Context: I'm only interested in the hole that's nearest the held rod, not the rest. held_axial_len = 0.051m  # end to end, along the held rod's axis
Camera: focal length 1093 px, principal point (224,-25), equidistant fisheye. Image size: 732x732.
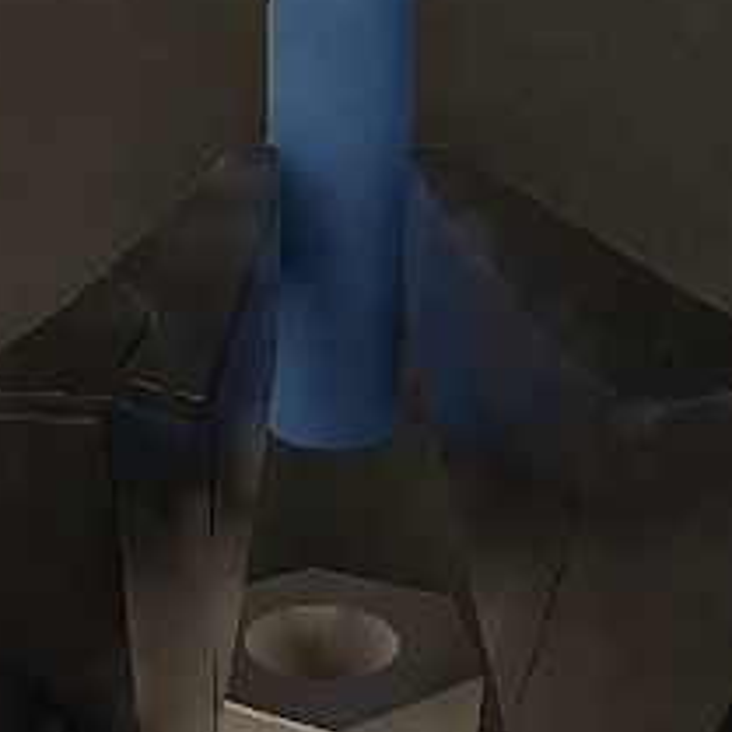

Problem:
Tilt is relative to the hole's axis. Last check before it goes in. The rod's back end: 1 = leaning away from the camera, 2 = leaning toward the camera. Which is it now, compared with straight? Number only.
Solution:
2

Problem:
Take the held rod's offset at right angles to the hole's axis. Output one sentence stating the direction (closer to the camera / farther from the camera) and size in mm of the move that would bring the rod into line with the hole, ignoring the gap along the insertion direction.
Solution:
Move it 9.2 mm closer to the camera.

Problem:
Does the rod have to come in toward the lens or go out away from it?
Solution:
in
